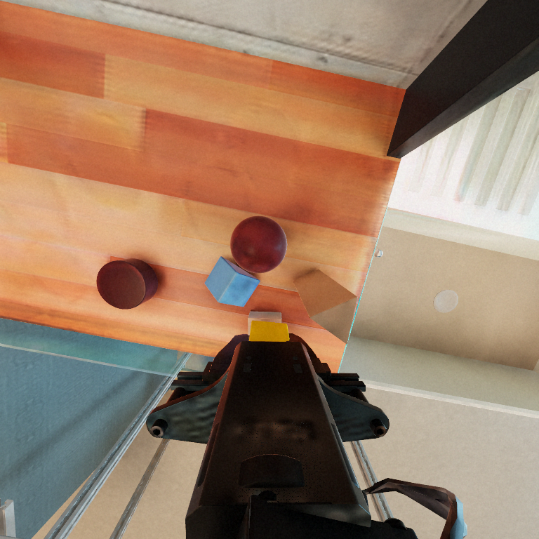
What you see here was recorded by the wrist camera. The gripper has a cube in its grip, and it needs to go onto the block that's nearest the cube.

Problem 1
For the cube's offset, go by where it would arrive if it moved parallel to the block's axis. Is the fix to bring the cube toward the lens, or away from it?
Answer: Away from the lens, 2.0 mm.

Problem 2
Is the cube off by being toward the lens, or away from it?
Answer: Toward the lens, 2.0 mm.

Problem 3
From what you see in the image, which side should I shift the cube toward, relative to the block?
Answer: The left

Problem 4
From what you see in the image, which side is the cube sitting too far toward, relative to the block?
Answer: The right

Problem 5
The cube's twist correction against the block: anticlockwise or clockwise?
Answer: The twist correction is anticlockwise.

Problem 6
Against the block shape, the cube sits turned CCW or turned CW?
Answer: CW

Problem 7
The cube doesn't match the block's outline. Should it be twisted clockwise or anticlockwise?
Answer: anticlockwise

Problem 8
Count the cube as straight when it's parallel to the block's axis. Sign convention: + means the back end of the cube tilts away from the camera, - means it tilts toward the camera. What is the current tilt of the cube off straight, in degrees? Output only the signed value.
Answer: +11
